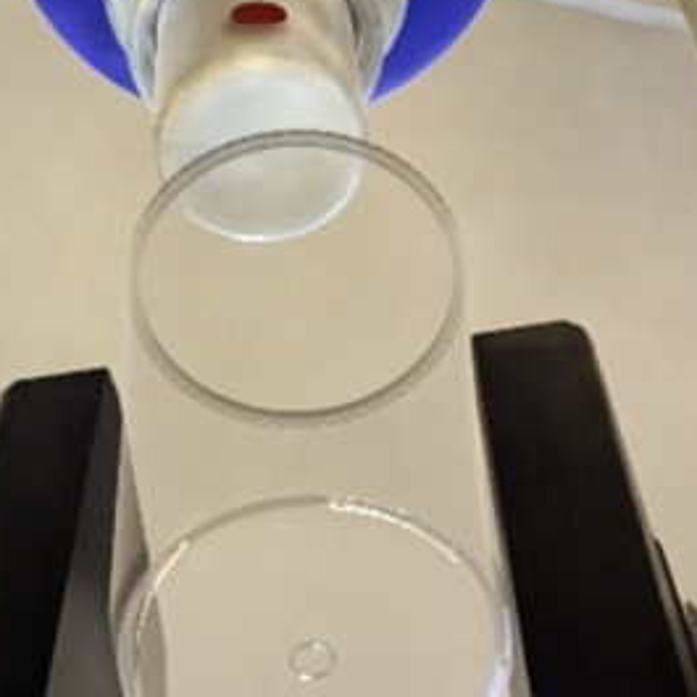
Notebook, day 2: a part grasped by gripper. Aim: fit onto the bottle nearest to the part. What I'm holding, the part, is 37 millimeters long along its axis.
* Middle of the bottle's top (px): x=260, y=152
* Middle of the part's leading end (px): x=296, y=280
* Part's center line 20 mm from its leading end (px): x=304, y=459
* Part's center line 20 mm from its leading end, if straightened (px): x=300, y=460
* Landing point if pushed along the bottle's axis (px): x=294, y=175
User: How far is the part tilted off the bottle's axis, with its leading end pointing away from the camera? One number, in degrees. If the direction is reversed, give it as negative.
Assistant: 0
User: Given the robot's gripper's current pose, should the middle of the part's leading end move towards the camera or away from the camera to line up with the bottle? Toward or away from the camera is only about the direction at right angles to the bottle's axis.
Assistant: Towards
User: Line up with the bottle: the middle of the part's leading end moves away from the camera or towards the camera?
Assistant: Towards
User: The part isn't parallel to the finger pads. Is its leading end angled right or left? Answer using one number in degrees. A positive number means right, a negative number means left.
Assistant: -1
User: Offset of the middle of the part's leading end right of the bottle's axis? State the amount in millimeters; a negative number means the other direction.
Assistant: +2
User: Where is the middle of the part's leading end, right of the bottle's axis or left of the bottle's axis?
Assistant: Right
